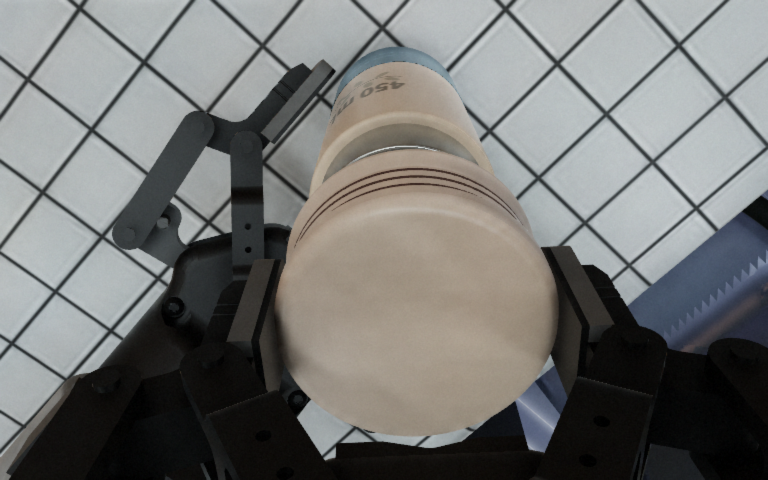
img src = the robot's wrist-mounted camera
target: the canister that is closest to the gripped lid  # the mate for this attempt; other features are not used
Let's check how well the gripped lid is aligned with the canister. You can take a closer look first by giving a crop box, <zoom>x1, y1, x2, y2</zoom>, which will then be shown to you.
<zoom>170, 40, 600, 470</zoom>
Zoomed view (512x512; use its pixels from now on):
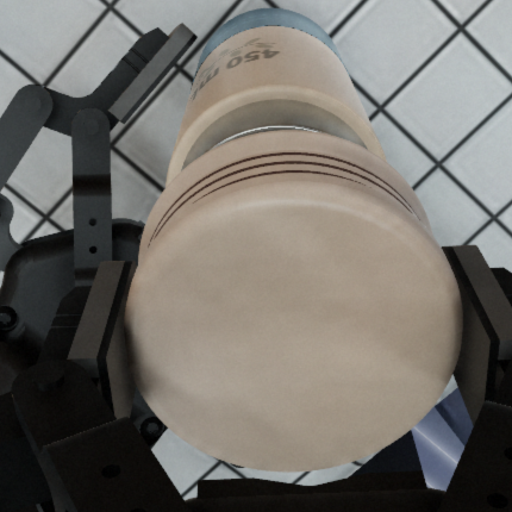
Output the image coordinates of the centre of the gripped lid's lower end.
(286, 268)
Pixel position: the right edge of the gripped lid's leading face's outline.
(434, 257)
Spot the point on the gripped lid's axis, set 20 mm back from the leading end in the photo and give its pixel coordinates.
(291, 317)
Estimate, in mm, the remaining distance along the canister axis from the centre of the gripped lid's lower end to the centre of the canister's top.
31.8 mm
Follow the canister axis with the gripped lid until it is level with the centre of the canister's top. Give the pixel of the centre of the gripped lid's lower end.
(282, 214)
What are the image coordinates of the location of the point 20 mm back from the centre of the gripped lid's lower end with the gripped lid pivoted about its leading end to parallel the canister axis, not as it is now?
(290, 312)
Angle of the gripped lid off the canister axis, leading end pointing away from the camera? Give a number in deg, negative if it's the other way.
-3
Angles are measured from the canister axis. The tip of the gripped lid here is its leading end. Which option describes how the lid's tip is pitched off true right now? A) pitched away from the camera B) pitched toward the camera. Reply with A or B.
B
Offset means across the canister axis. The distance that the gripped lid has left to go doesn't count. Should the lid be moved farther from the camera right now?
Yes
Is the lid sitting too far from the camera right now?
No
